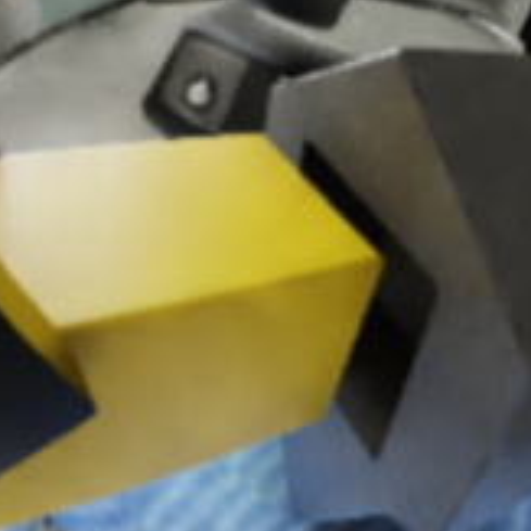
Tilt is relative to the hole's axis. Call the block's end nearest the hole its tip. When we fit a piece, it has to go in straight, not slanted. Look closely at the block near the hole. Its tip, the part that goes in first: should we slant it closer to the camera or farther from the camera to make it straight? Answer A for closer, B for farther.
A
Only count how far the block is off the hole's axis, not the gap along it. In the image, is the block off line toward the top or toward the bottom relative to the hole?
Toward the top
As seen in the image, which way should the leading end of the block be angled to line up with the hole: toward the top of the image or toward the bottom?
bottom
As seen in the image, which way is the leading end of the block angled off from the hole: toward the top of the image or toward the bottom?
top
